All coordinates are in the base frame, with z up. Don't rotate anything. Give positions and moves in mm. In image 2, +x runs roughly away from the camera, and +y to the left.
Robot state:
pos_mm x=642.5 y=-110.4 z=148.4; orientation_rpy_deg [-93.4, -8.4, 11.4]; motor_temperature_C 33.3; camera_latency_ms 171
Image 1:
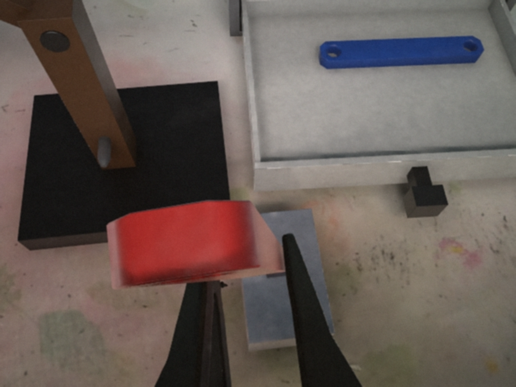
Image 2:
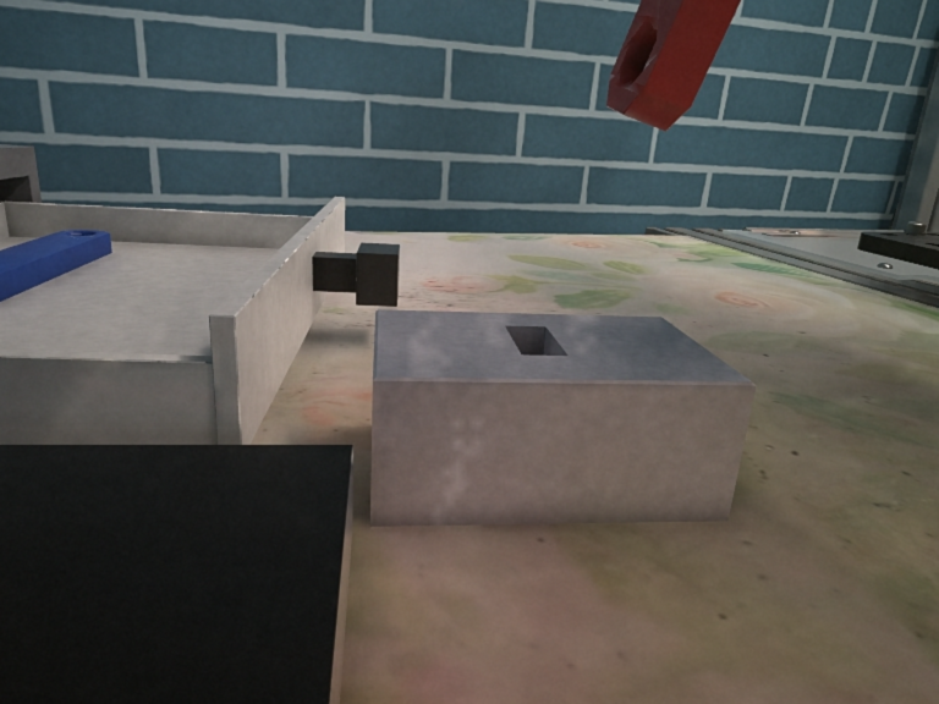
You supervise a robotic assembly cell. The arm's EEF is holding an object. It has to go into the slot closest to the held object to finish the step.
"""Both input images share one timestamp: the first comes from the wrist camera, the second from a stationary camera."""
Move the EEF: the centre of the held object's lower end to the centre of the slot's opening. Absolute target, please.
x=653.4 y=-96.4 z=101.6
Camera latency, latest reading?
171 ms
